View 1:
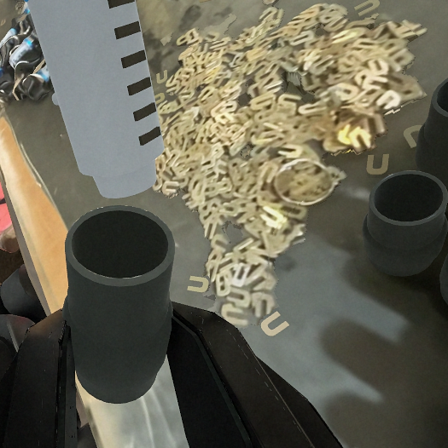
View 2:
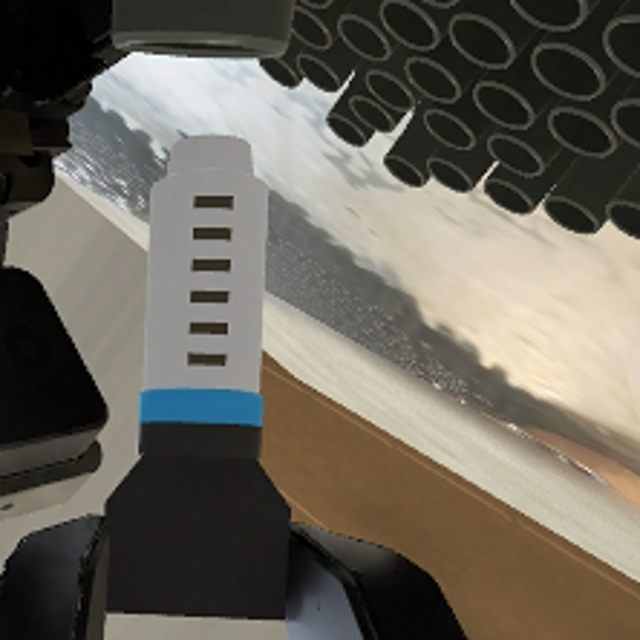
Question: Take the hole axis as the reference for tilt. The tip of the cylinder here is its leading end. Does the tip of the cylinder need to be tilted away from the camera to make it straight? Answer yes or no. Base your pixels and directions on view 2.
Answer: no

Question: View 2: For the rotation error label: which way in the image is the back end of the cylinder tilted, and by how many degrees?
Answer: Right, 3°

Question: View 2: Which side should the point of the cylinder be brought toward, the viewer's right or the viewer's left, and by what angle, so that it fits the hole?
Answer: The viewer's right, 3°

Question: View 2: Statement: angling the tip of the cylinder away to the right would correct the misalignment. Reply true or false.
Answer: true

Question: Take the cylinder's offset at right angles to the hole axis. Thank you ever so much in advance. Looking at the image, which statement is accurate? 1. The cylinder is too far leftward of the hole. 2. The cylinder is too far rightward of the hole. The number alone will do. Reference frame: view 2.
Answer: 2
